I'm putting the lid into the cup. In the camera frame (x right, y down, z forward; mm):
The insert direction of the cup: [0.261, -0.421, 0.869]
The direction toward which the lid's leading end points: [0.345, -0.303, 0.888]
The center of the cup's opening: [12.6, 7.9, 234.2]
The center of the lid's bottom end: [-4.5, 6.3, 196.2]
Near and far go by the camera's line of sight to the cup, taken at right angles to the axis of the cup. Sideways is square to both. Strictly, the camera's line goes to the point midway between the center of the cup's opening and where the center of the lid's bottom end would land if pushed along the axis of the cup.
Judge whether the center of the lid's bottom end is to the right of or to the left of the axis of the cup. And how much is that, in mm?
Left, 14.5 mm

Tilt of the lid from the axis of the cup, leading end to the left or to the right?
Right

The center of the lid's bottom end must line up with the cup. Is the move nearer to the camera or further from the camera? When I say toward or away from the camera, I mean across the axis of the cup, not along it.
Further

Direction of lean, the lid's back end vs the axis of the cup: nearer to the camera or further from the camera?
Nearer
